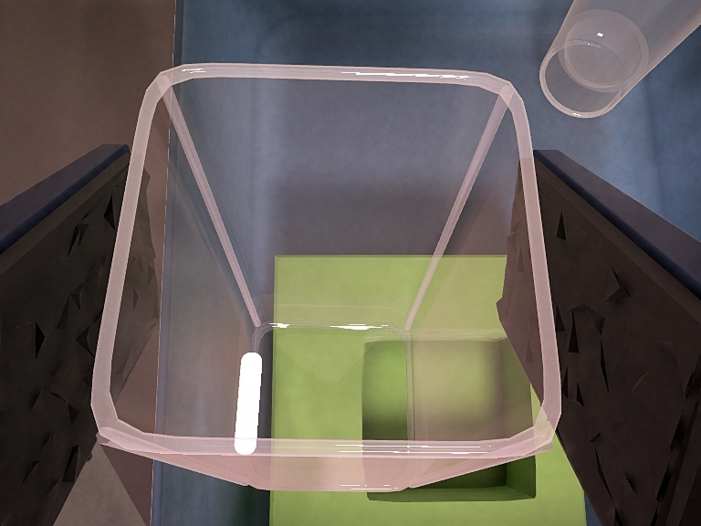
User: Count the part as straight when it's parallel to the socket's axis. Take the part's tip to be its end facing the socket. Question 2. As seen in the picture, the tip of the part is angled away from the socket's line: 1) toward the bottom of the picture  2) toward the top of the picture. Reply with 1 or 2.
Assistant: 1

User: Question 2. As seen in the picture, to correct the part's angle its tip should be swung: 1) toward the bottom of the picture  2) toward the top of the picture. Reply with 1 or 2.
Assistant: 2

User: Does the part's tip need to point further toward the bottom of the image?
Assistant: No

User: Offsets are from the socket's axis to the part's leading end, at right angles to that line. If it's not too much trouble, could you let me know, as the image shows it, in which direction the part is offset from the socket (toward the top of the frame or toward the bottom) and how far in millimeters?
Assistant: Toward the top of the frame, 2 mm

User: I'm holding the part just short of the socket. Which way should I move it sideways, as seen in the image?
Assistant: Right.

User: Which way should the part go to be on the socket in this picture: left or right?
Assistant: right
